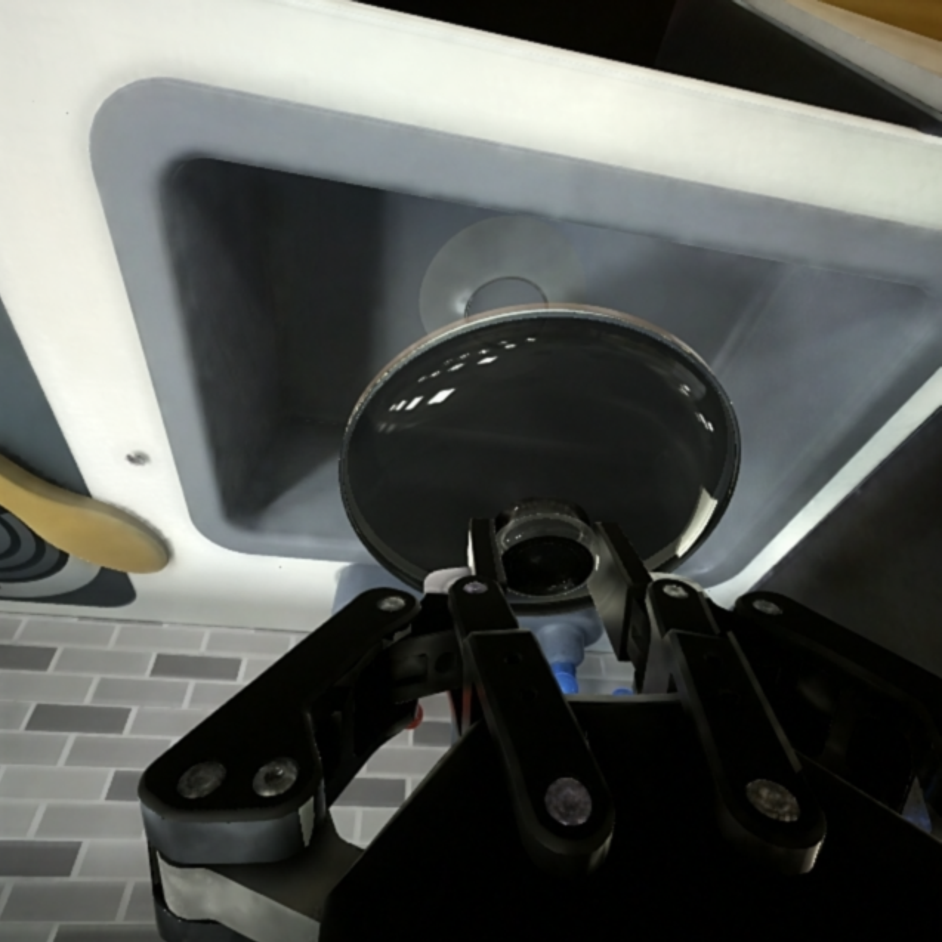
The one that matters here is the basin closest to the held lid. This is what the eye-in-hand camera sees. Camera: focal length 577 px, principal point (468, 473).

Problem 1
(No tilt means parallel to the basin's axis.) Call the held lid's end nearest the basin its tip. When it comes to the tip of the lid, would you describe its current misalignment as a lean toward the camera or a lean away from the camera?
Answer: Away
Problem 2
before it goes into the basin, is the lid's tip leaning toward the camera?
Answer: no
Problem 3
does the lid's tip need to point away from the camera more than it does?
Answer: no
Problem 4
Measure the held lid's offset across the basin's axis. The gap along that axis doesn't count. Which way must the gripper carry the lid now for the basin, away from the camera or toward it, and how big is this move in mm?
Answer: Away from the camera, 6.3 mm.
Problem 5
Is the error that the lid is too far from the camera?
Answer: No
